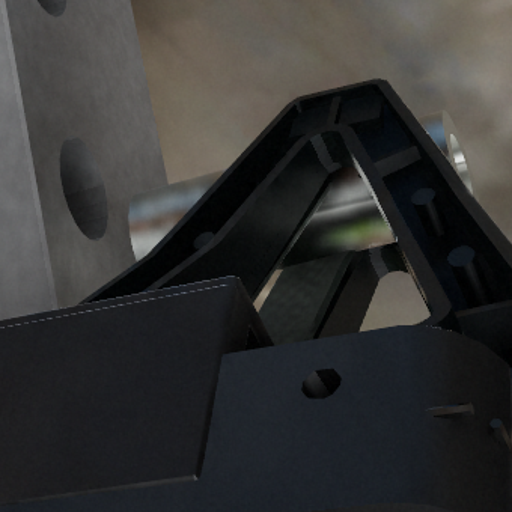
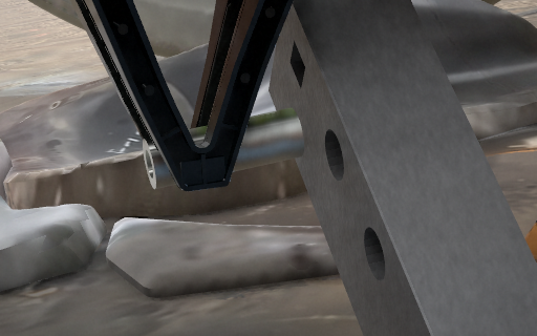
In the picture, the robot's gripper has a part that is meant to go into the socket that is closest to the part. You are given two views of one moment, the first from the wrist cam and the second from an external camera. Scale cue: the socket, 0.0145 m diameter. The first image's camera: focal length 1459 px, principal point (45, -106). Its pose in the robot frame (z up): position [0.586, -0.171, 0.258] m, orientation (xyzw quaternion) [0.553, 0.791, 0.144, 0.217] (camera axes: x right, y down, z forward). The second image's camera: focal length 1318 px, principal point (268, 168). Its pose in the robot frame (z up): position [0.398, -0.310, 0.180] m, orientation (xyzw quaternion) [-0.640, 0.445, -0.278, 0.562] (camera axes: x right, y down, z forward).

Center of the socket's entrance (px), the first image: (84, 187)
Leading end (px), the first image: (151, 244)
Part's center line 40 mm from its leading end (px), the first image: (445, 169)
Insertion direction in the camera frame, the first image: [-0.88, 0.31, 0.36]
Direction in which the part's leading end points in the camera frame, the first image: [-0.88, 0.32, 0.34]
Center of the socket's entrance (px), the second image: (334, 155)
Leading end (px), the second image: (295, 132)
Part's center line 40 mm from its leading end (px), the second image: (156, 162)
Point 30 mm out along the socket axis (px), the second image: (230, 176)
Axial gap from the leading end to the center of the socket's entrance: 8 mm
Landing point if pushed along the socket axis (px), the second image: (323, 126)
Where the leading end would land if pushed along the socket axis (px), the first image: (96, 258)

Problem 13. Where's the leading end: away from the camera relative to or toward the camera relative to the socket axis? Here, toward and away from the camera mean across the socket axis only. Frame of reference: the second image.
Away

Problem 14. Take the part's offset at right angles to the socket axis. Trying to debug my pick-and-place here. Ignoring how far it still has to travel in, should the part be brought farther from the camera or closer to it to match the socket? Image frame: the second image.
Closer

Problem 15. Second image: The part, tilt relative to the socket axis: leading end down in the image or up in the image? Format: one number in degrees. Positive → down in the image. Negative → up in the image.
-1

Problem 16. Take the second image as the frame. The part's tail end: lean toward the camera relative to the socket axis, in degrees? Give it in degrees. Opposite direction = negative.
0

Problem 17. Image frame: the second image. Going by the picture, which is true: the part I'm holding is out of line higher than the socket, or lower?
higher

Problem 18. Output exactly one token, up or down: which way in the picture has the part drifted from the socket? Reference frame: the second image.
up

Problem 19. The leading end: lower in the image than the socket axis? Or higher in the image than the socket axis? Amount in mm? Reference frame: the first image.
Lower, 10 mm

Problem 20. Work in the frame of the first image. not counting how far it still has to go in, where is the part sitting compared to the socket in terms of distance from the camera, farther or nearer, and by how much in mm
nearer, 2 mm

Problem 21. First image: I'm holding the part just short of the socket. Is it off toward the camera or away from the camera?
It's off toward the camera.
